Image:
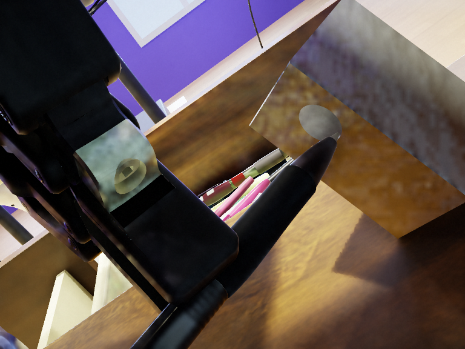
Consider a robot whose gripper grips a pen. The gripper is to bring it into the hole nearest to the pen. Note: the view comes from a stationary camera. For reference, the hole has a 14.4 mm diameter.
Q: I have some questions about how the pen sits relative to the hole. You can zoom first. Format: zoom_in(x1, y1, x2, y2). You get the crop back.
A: zoom_in(240, 50, 400, 210)
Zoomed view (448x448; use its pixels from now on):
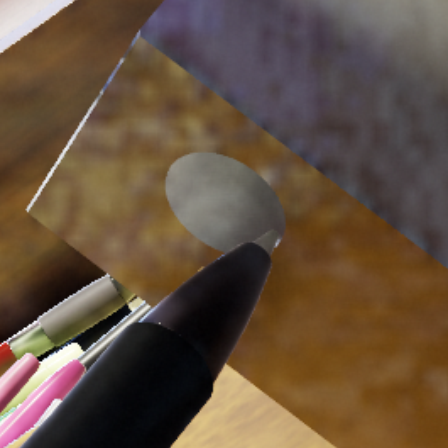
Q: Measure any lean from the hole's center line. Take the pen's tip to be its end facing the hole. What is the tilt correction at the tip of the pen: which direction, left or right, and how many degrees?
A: Left, 4°
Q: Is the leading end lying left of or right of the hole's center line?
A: right
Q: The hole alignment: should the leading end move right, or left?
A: left
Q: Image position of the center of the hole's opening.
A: (224, 205)
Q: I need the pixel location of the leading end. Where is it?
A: (275, 232)
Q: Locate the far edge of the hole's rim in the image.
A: (201, 240)
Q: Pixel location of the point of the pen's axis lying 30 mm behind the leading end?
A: (120, 419)
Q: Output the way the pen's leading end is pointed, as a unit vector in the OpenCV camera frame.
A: [0.60, -0.64, 0.48]
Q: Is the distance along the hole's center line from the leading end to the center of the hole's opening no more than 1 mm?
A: yes
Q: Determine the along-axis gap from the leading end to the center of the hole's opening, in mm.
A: 1 mm
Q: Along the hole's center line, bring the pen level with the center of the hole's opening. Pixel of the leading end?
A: (277, 229)
